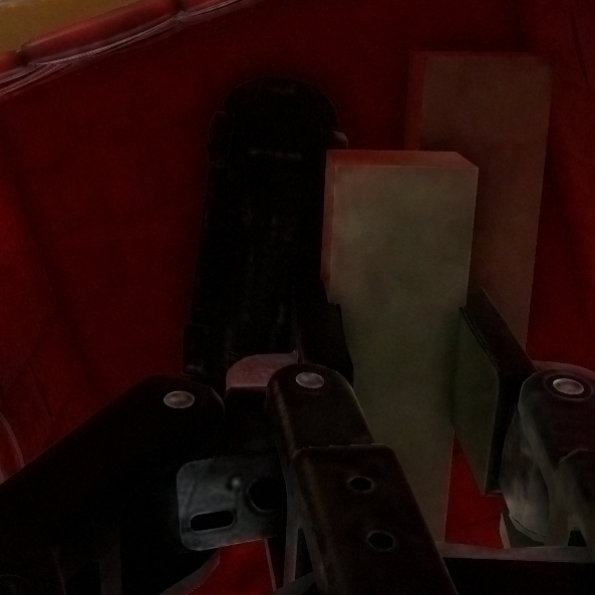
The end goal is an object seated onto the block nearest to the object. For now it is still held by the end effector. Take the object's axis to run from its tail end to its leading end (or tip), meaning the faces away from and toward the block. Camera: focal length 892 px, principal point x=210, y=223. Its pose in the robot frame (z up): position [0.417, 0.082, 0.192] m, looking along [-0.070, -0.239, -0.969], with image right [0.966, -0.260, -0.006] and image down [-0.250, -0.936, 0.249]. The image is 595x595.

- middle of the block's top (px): x=475, y=243
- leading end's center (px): x=378, y=341
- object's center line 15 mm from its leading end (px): x=392, y=373
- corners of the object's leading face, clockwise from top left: x=326, y=148, x=456, y=151, x=425, y=514, x=308, y=511
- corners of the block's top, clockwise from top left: x=423, y=53, x=558, y=54, x=521, y=414, x=399, y=413
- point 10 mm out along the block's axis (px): x=489, y=257
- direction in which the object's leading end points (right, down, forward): [0.02, -0.25, 0.97]
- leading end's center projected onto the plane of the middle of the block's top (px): x=369, y=322
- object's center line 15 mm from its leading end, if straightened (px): x=393, y=372
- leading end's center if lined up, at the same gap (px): x=490, y=258
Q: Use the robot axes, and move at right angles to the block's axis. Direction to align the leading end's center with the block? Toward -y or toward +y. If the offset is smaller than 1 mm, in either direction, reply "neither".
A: +y
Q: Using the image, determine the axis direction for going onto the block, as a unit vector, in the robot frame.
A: [0.00, 0.00, -1.00]
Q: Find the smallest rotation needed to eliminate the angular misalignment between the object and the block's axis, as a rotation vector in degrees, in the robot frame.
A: [0, 1, 0]
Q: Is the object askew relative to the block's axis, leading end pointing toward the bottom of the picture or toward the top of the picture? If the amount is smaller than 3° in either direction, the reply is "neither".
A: neither
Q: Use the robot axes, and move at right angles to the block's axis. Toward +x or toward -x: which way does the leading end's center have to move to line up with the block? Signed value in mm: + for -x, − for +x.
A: -24.2
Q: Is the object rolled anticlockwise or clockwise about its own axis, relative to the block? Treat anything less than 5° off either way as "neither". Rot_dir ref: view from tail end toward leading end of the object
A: neither
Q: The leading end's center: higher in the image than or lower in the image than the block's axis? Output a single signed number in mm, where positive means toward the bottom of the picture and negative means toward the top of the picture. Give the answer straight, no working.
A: 16.9
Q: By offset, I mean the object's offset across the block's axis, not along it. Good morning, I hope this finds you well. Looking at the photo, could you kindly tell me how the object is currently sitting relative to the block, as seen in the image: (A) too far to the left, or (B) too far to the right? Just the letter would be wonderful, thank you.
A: A
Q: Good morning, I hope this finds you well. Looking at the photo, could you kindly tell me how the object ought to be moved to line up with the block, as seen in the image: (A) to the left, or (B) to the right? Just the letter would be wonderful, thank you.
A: B
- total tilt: 1°
